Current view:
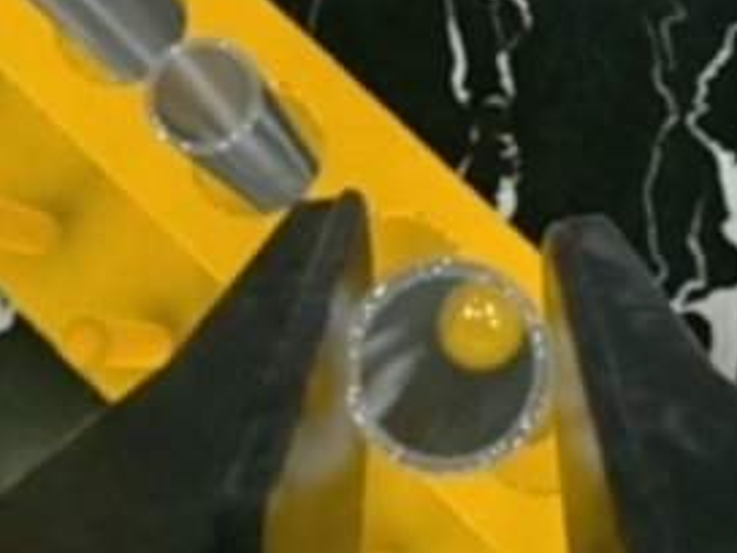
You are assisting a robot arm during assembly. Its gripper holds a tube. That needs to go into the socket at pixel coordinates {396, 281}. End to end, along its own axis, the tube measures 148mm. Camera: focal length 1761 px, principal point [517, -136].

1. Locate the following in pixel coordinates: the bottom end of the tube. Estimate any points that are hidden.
[481, 322]
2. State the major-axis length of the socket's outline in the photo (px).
140 px
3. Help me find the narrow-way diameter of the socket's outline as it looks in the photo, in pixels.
133 px
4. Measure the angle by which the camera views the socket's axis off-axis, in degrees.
3°
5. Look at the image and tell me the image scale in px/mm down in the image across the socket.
6.3
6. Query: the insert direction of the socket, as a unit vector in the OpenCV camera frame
[-0.03, 0.27, 0.96]
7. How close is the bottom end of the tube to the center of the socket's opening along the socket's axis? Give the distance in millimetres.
Unclear from nearly end-on: roughly 7 to 37 mm. A look from the side would settle it.
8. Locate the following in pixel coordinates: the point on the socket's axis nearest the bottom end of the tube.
[394, 277]
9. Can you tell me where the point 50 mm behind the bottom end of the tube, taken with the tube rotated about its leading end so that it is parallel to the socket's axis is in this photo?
[487, 315]
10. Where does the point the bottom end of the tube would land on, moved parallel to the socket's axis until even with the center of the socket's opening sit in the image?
[480, 324]
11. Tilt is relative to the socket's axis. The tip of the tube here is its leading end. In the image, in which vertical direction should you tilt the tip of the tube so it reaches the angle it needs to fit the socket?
Down
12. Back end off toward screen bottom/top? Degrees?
Toward screen bottom, 2°
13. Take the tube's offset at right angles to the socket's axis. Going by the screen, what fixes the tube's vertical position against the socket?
Bring it higher
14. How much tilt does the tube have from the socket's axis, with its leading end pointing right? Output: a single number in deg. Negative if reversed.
2
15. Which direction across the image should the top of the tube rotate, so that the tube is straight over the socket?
Right
